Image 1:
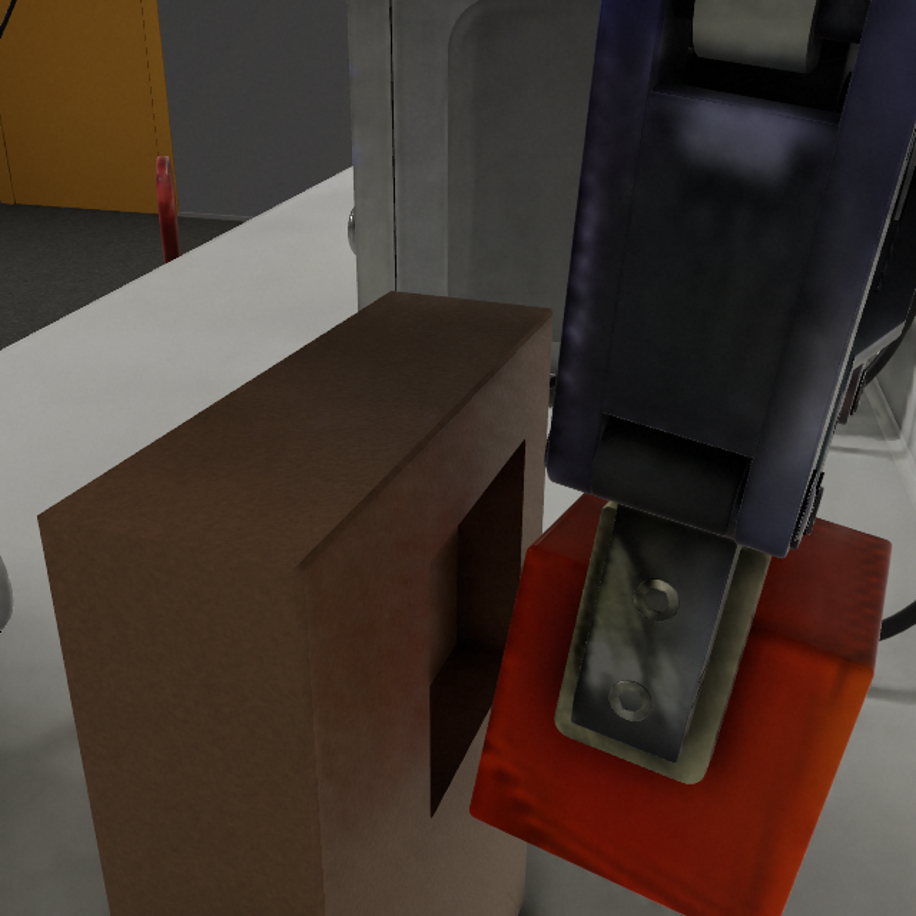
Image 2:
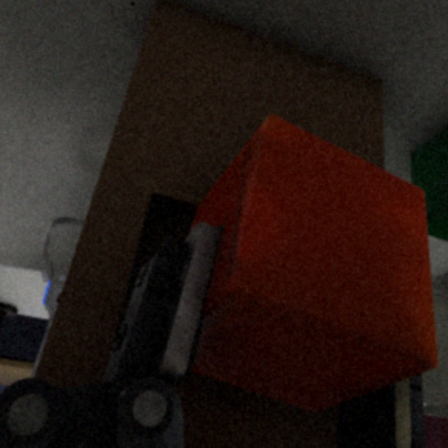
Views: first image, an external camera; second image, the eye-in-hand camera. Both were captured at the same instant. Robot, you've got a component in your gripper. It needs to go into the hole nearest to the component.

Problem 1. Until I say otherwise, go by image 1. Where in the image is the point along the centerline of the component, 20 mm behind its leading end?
[658, 665]
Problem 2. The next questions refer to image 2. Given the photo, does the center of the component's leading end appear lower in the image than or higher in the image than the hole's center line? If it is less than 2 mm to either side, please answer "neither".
Lower
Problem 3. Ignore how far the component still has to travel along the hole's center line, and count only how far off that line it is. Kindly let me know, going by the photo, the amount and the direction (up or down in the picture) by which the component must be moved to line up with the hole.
Up, 9.5 mm
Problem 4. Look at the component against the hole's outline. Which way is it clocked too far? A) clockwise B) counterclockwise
A
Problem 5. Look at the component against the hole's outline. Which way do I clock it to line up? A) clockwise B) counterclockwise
B
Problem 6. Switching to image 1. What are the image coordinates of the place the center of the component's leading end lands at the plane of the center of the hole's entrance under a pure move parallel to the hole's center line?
[464, 605]
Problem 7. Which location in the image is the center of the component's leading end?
[548, 622]
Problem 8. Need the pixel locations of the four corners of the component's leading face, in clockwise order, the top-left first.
[525, 545], [621, 452], [564, 677], [465, 817]
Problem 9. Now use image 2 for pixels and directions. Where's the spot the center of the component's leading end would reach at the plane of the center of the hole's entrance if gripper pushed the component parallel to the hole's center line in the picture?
[235, 315]
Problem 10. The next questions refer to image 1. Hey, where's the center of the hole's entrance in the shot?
[480, 618]
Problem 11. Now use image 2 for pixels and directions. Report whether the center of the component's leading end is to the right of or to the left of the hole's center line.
Right
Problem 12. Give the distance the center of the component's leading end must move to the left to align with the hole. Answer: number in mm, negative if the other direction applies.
8.3
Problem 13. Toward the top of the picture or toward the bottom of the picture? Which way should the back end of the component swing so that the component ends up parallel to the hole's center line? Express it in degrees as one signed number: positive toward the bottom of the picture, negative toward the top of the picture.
6.6
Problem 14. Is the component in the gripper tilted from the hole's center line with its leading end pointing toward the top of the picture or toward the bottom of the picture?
Down
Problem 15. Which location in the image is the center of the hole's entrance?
[212, 283]
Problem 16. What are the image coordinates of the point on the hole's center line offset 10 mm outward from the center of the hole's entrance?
[221, 274]
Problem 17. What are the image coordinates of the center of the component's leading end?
[252, 303]
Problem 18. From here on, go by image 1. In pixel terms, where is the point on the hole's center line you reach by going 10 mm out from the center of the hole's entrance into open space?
[531, 628]
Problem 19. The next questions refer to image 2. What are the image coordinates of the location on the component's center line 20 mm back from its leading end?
[286, 277]
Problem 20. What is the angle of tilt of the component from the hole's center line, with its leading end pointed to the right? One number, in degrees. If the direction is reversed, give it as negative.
-6.4
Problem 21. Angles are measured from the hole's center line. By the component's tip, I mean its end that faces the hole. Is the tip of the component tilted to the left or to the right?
The tip is tilted to the left.
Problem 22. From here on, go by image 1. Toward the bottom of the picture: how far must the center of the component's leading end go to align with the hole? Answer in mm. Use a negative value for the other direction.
1.7
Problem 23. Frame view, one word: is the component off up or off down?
up
